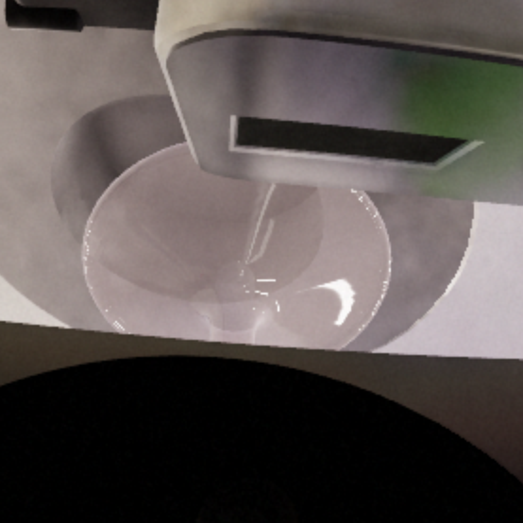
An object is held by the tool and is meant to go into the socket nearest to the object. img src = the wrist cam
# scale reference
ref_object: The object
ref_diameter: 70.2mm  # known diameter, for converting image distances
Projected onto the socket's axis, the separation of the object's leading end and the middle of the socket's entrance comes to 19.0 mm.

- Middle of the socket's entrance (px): (182, 212)
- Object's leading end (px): (236, 266)
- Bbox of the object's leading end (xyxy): [84, 134, 389, 367]
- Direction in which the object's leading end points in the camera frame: [0.02, -0.60, 0.80]
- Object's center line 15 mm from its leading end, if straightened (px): (223, 318)
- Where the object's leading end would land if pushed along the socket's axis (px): (250, 210)
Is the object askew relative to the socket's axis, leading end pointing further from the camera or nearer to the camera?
Further
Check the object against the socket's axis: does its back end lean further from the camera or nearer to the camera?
Nearer
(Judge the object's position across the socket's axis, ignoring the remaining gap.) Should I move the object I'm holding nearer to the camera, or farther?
I should move it farther.
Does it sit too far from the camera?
No.
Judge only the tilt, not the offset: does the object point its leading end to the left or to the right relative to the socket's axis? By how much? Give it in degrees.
Left, 6°
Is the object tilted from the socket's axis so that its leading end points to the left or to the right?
Left
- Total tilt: 11°
